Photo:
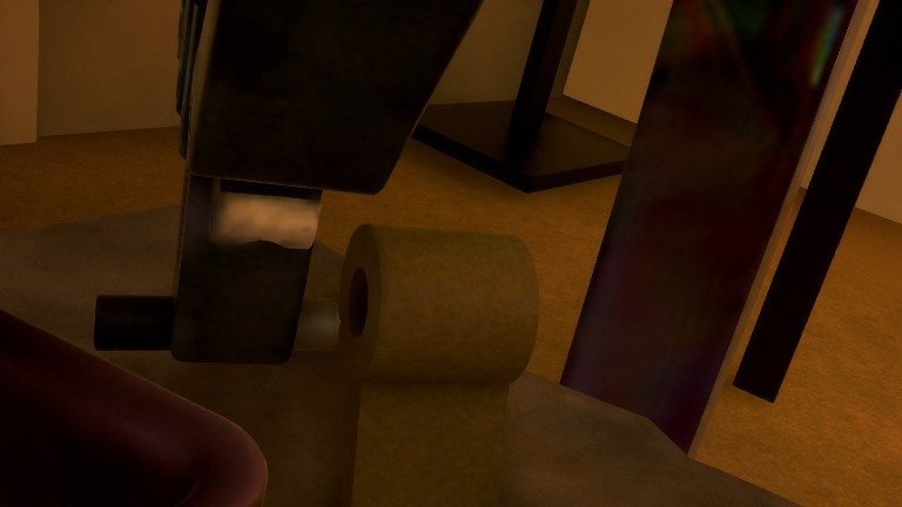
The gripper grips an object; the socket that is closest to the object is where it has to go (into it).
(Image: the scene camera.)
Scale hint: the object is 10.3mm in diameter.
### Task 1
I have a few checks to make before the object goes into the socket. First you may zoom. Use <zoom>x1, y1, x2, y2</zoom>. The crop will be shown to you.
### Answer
<zoom>240, 210, 440, 410</zoom>
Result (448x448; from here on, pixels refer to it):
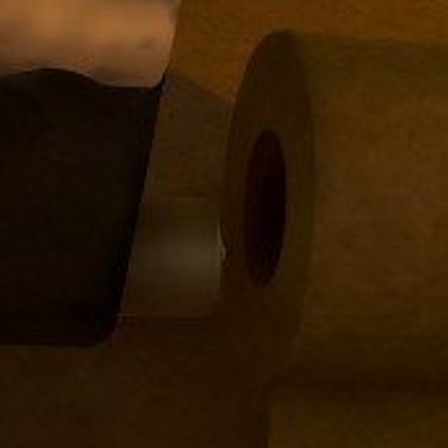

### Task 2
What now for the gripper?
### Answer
Shift the object 4.4 mm toward the top of the picture. Then guide it straight in.

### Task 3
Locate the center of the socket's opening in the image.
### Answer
x=263, y=208

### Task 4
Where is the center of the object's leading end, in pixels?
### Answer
x=220, y=256

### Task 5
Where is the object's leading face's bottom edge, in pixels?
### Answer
x=218, y=315

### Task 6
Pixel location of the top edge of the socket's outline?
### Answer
x=267, y=127

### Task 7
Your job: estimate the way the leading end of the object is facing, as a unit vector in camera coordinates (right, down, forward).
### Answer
[0.93, 0.04, 0.35]

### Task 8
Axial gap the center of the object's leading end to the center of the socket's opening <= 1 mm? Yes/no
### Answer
No

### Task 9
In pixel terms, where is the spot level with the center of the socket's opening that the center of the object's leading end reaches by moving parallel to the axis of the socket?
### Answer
x=261, y=257

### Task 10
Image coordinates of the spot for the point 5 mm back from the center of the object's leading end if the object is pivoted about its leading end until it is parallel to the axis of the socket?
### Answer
x=164, y=254
